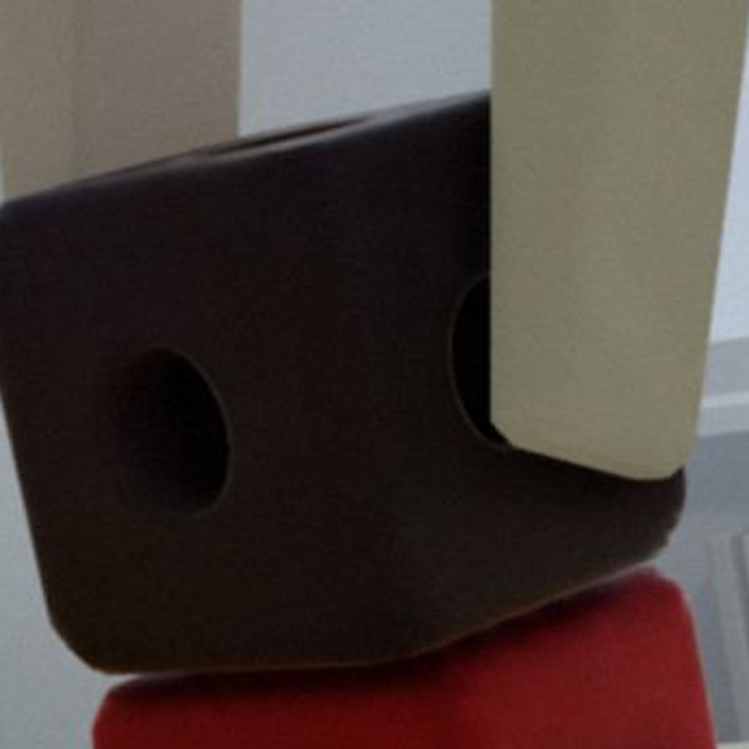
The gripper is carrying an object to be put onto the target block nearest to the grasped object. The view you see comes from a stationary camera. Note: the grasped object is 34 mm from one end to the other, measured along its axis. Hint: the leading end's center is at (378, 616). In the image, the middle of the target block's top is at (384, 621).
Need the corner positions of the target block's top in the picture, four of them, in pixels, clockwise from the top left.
(79, 685), (331, 593), (686, 557), (446, 653)
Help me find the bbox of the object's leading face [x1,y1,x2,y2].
[53, 546, 709, 685]
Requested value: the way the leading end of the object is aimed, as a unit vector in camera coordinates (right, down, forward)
[0.22, 0.96, 0.20]
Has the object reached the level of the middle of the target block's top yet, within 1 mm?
yes
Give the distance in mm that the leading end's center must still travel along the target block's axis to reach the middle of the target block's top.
1.0 mm
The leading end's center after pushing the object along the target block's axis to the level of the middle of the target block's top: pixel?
(381, 629)
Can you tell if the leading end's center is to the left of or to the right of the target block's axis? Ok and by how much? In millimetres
left, 0.3 mm
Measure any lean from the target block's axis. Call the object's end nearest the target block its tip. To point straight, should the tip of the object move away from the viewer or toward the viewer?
toward
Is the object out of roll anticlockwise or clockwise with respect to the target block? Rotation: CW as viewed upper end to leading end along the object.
clockwise
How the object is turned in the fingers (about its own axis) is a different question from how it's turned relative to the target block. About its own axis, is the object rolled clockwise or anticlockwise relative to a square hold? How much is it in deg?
clockwise, 9°
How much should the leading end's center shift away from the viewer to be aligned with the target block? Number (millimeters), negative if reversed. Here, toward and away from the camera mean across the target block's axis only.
4.2
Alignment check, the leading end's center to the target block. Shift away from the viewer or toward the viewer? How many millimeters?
away, 4.2 mm
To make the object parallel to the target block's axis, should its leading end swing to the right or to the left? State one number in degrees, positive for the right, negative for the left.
-1
